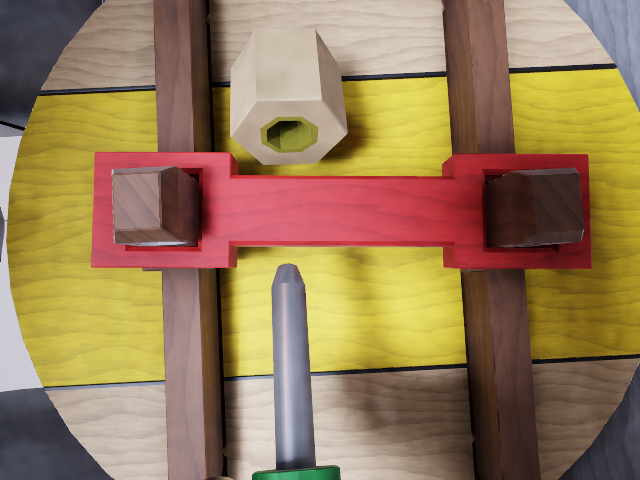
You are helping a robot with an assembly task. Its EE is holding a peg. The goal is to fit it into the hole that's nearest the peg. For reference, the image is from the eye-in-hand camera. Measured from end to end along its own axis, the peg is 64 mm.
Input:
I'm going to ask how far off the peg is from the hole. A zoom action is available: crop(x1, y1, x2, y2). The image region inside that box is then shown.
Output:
crop(160, 50, 540, 430)
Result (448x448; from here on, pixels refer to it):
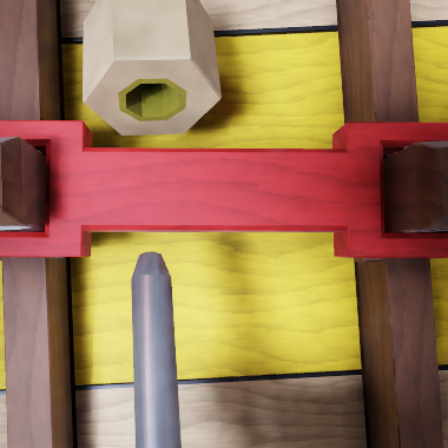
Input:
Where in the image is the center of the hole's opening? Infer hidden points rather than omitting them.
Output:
(152, 100)
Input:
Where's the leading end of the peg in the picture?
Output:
(150, 254)
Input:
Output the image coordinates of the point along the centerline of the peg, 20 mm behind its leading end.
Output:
(155, 368)
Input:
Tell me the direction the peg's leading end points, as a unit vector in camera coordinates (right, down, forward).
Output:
[-0.07, -0.91, 0.41]
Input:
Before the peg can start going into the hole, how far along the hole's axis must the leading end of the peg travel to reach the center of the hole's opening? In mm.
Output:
31.7 mm
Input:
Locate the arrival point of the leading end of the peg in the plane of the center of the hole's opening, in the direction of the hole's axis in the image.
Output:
(143, 110)
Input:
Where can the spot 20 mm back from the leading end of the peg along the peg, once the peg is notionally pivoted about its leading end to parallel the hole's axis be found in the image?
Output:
(155, 368)
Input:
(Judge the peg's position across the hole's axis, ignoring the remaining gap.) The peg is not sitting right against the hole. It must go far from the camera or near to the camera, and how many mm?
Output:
Near to the camera, by 3.0 mm.
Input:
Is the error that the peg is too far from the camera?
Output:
Yes
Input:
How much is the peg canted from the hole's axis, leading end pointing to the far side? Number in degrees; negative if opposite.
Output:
0
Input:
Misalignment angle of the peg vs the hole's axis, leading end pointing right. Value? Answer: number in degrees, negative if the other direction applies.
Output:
0
